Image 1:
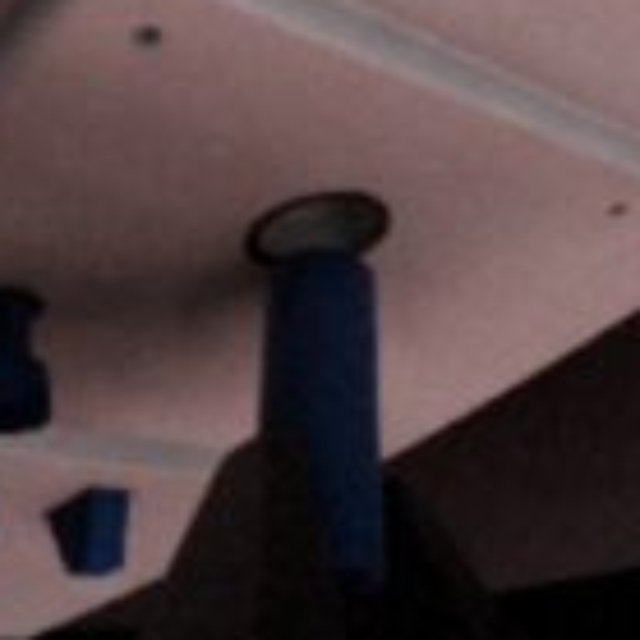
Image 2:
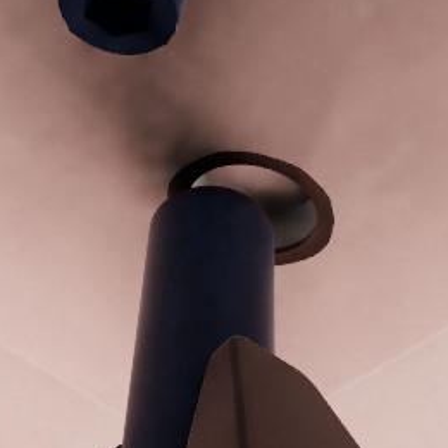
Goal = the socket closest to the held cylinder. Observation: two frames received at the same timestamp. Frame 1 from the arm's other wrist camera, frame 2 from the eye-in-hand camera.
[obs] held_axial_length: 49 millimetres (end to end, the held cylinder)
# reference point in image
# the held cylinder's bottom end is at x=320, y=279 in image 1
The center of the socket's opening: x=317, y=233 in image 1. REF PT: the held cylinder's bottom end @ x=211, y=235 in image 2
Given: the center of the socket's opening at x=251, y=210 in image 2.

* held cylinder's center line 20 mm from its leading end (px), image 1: x=319, y=394
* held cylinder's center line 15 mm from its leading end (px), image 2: x=206, y=312
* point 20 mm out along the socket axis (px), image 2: x=224, y=335
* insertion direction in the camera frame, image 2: [0.21, -0.63, 0.75]
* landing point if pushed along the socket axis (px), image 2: x=219, y=204
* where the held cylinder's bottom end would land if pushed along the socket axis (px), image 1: x=313, y=249
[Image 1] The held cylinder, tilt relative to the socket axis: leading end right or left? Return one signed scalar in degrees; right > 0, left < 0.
11
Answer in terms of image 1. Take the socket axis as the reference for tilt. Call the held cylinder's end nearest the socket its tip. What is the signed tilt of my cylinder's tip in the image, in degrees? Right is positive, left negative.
11°
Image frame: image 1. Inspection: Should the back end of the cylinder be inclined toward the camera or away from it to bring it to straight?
The back end should be inclined 11° away from the camera.
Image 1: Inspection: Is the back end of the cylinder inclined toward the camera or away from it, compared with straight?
The back end is inclined 11° toward the camera.
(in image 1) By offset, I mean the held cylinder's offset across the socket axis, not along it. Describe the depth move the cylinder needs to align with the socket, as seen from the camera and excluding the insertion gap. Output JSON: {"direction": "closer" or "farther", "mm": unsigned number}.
{"direction": "closer", "mm": 4}
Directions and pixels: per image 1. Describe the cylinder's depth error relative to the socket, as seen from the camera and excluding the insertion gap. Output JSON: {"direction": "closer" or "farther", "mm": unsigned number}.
{"direction": "farther", "mm": 4}
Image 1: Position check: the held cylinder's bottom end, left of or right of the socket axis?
left
